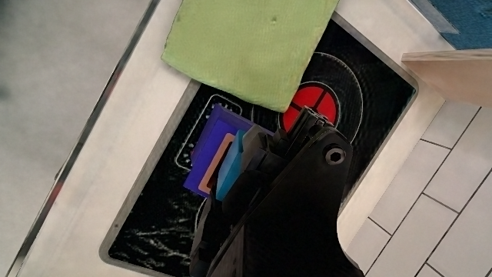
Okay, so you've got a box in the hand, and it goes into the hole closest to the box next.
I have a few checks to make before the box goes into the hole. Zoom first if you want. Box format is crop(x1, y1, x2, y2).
crop(150, 80, 340, 270)
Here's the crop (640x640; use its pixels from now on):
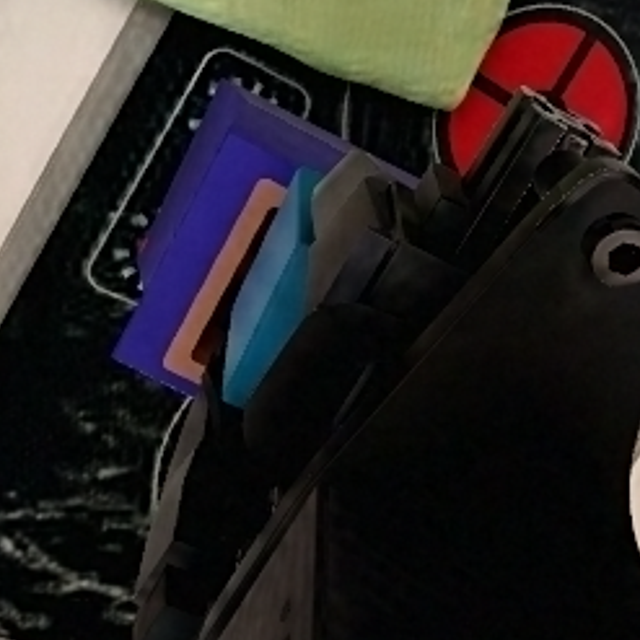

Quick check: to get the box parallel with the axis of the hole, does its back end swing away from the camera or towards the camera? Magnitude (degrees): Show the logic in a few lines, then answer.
If it were straight, the box would be seen about 20° from end-on
It's seen about 28° from end-on
Its back end leans 28 - 20 = 8° away from the camera, so its leading end points towards the camera
Final answer: 8° towards

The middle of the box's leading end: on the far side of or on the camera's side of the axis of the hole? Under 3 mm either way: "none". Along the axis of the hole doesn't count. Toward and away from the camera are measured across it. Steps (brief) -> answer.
Leading end at (344, 269), hole at (312, 326)
Gap along the axis ≈ 4.9 mm
Pushed straight in, it lands at (344, 259)
Its miss has a component of 69.1 px towards the camera
Scale that way ≈ 5.18 px/mm
Offset = 69.1 / 5.18 = 13.3 mm
Final answer: Camera's side

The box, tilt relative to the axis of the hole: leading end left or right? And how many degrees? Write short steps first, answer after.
Leading end at (344, 269)
10 mm back along its center line: (347, 297)
If it were straight, that would be at (343, 289)
The difference has a component of 5.0 px right
At about 6.11 px/mm, that's 5.0 / 6.11 = 0.8 mm
Its back end leans asin(0.8 / 10) = 5° that way, so its leading end points left
Final answer: 5° left

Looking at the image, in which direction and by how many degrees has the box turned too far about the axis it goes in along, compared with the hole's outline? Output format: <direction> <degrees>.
counterclockwise 4

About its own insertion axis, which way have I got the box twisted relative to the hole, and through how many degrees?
Counterclockwise, through 4 degrees.
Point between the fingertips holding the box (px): (342, 294)
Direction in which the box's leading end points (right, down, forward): [-0.03, -0.40, 0.92]
